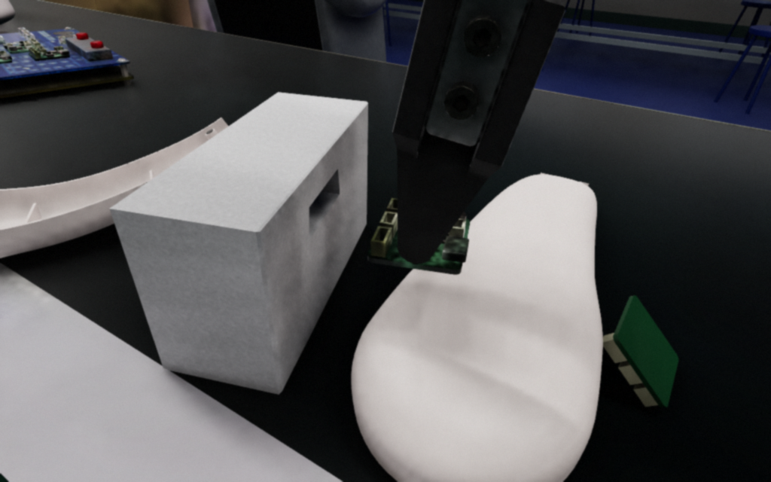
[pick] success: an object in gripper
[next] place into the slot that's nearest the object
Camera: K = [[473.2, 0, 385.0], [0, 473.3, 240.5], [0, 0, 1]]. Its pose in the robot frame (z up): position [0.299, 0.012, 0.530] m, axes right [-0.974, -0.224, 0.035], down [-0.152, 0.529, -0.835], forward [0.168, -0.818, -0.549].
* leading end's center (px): (378, 226)
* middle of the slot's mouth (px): (325, 201)
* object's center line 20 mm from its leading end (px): (454, 236)
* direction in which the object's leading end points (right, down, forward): [-0.97, -0.13, 0.20]
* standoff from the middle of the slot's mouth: 20.9 mm
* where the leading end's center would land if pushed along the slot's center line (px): (302, 215)
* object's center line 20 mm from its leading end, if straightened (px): (454, 238)
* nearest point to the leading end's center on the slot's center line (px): (391, 210)
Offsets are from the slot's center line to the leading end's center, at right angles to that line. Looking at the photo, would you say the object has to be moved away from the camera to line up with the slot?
Yes
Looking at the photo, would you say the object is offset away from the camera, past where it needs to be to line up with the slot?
No
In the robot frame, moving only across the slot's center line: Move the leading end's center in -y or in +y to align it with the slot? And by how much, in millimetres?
-y, 17.8 mm
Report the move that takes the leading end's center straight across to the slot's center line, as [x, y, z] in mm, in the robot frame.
[0.0, -17.8, -5.0]
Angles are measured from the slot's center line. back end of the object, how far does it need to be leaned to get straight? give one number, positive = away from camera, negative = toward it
+2°
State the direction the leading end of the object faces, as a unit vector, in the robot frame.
[1.00, -0.02, -0.03]
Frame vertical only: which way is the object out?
Toward the bottom
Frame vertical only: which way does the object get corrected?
Toward the top
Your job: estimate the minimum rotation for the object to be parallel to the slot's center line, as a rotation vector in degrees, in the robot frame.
[0, -2, 1]
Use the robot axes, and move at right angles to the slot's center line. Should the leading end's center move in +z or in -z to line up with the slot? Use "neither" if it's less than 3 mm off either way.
-z
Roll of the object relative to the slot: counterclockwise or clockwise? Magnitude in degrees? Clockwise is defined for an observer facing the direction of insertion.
0°
